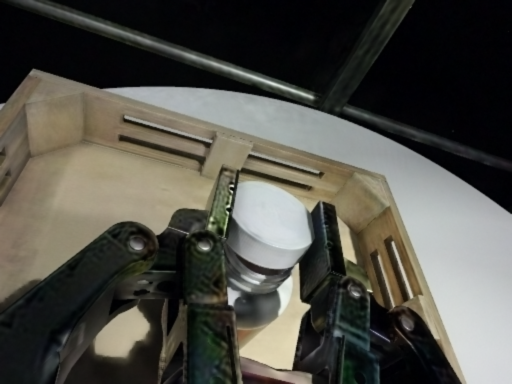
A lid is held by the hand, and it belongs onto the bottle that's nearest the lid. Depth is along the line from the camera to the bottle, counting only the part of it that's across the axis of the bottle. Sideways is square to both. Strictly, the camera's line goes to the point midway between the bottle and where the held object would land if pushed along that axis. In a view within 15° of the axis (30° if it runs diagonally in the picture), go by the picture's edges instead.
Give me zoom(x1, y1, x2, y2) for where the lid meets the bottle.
zoom(170, 140, 350, 320)
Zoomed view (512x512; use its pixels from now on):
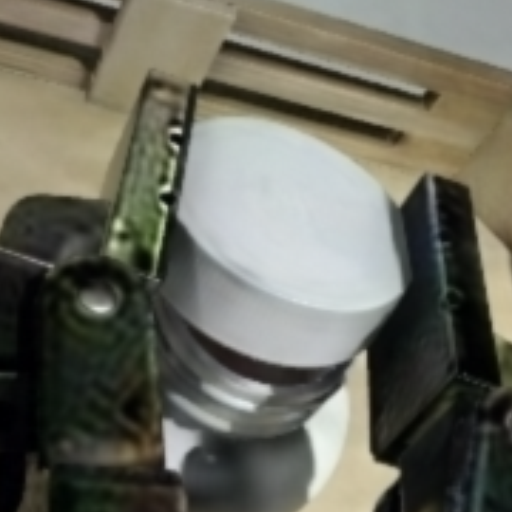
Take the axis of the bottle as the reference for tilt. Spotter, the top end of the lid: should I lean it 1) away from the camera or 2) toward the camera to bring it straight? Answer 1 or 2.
2
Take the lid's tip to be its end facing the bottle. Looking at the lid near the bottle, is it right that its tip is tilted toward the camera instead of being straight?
Yes
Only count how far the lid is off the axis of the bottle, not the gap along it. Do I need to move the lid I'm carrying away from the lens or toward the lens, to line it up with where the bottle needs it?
I need to move it away from the lens.
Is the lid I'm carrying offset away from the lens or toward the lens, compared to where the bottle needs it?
It's offset toward the lens.
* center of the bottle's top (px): (264, 293)
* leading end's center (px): (260, 260)
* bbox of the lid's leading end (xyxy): [131, 169, 382, 368]
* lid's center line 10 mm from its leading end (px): (287, 211)
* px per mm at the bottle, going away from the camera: 4.8
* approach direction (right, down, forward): [-0.38, 0.62, 0.69]
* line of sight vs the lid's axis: 52°
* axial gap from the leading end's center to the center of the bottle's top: 11.1 mm
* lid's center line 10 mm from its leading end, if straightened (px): (288, 221)
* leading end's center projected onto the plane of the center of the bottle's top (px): (232, 298)
